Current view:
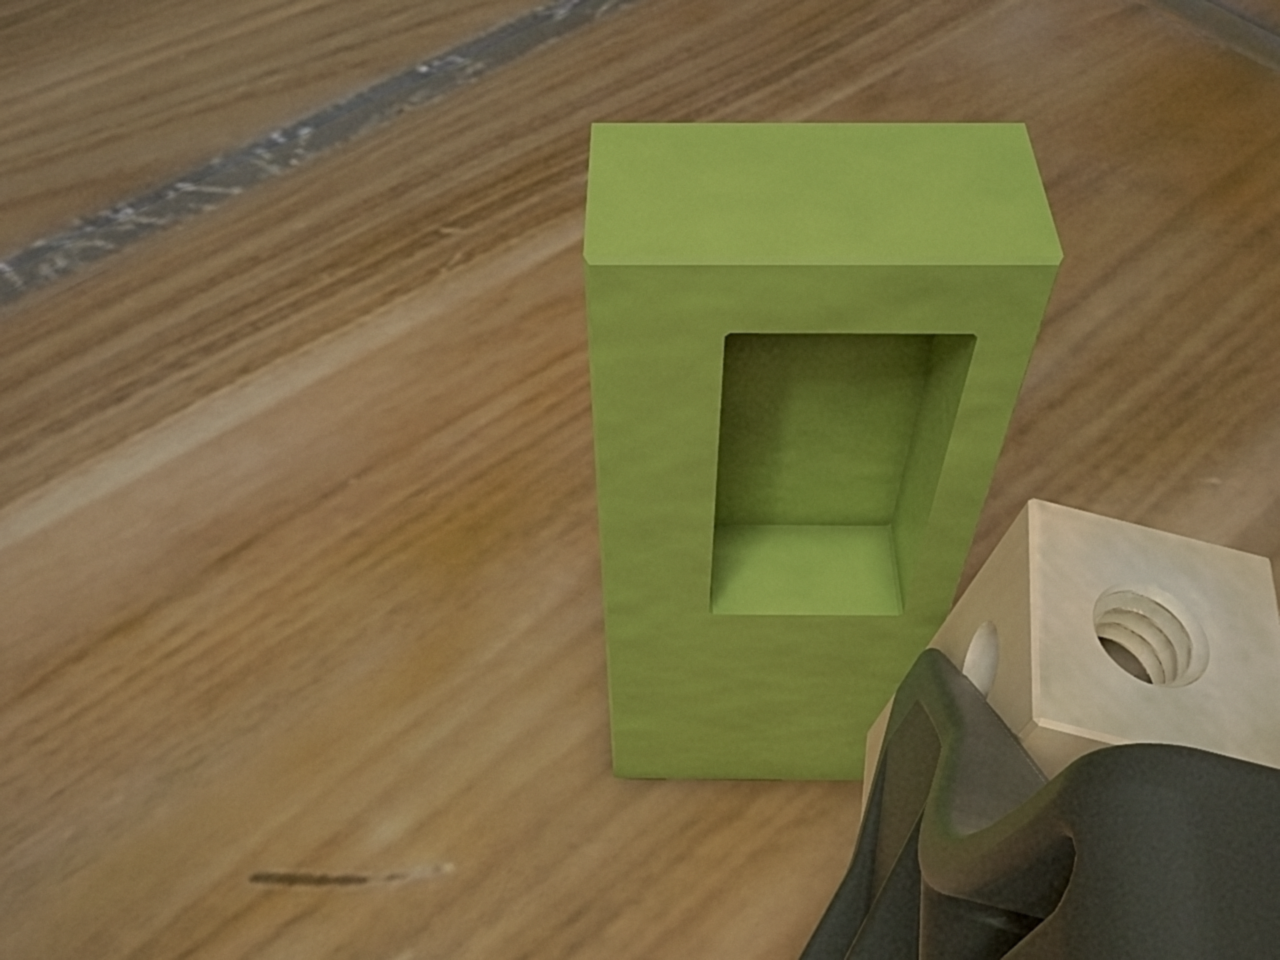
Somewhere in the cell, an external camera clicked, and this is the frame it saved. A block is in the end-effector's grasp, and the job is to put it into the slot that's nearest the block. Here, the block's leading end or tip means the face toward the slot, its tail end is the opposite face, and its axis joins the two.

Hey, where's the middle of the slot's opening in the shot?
[825, 492]

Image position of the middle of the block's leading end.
[1041, 655]

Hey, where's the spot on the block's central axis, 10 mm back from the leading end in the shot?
[1043, 720]

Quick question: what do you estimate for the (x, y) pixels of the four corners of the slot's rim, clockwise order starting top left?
[724, 333], [978, 333], [902, 615], [708, 614]

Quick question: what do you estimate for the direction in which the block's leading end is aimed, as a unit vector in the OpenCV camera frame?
[0.17, -0.76, 0.63]

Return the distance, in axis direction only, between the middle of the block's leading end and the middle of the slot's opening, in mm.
22

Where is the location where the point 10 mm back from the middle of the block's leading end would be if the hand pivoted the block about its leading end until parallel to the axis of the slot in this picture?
[1056, 721]

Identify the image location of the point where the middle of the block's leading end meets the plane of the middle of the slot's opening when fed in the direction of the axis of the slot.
[1013, 524]

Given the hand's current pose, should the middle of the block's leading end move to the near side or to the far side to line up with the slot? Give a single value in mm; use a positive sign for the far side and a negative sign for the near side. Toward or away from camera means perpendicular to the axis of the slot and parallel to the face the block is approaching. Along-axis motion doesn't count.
-14

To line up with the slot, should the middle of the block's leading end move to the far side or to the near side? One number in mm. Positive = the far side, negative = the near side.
-14

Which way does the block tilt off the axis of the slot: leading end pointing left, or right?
Right

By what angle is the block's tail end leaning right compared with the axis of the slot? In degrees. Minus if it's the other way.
-9

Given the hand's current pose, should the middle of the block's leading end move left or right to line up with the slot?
Left

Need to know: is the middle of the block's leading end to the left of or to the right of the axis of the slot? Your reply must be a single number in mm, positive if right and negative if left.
25

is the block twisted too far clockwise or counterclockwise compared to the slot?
clockwise

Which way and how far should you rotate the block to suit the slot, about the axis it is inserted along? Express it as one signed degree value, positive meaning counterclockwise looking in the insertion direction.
+11°

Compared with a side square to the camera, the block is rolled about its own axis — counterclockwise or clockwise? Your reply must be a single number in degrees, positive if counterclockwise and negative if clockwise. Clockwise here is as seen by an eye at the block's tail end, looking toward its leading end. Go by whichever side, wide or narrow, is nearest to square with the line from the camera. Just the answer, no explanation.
-24

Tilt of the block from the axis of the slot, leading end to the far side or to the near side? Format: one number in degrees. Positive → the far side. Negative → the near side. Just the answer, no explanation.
3

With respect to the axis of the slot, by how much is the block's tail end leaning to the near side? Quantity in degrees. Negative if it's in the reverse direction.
3
